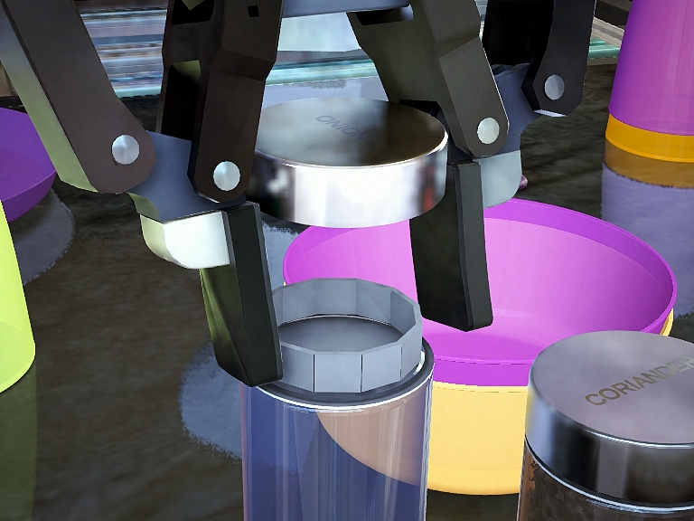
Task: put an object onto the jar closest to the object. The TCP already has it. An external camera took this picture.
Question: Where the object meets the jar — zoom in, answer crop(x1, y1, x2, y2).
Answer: crop(210, 110, 530, 430)
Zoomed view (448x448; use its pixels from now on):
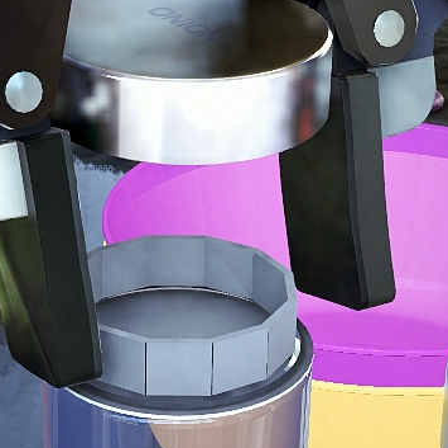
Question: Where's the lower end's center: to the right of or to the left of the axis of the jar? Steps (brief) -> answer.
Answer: Lower end at [184, 105], jar at [178, 285]
Gap along the axis ≈ 28.5 mm
Pushed straight on, it lands at [182, 275]
Its miss has a component of 3.9 px to the right
Scale that way ≈ 6.37 px/mm
Offset = 3.9 / 6.37 = 0.6 mm
So: Right
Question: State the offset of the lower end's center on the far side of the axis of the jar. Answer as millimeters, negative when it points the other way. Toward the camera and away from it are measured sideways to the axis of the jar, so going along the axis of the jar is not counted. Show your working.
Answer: Lower end at [184, 105], jar at [178, 285]
Gap along the axis ≈ 28.5 mm
Pushed straight on, it lands at [182, 275]
Its miss has a component of 10.5 px further from the camera
Scale that way ≈ 2.91 px/mm
Offset = 10.5 / 2.91 = 3.6 mm
So: 3.6
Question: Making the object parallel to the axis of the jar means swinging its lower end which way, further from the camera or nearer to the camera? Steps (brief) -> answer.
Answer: Lower end at [184, 105]
10 mm back along its center line: [185, 42]
If it were straight, that would be at [185, 41]
The difference has a component of 0.7 px nearer to the camera
At about 2.17 px/mm, that's 0.7 / 2.17 = 0.3 mm
Its back end leans asin(0.3 / 10) = 2° that way, so its lower end points further from the camera
So: Nearer
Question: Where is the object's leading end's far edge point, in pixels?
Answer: [185, 53]
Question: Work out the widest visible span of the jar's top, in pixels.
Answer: 239 px
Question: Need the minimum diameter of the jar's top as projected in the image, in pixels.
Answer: 109 px
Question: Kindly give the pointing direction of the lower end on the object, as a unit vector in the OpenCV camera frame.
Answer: [-0.02, 0.90, 0.44]
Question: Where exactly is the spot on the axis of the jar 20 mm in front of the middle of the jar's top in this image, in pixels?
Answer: [179, 166]
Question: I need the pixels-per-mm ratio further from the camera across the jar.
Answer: 2.9
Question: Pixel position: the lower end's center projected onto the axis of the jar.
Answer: [180, 113]
